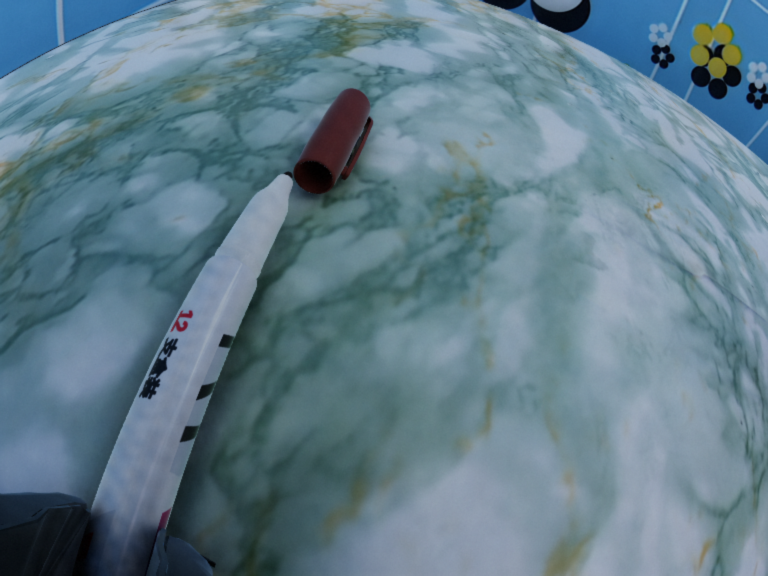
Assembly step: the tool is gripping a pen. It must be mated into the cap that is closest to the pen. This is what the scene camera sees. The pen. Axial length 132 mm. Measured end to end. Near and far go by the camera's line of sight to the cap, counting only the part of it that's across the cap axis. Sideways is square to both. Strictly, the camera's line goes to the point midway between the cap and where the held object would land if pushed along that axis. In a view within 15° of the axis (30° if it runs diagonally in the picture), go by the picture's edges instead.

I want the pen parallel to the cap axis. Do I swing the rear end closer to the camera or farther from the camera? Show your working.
If it were straight, the pen would be seen about 42° from end-on
It's seen about 39° from end-on
Its rear end leans 42 - 39 = 3° closer to the camera, so its leading end points farther from the camera
So: farther
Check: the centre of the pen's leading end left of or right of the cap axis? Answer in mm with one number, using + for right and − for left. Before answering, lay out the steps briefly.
Leading end at (289, 173), cap at (313, 177)
Gap along the axis ≈ 3.1 mm
Pushed straight in, it lands at (294, 165)
Its miss has a component of 22.5 px left
Scale that way ≈ 4.12 px/mm
Offset = 22.5 / 4.12 = 5.5 mm
So: -5.5
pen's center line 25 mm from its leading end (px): (247, 245)
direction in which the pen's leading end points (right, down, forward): [0.15, -0.75, 0.65]
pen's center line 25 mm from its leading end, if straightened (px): (246, 249)
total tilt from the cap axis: 3 degrees
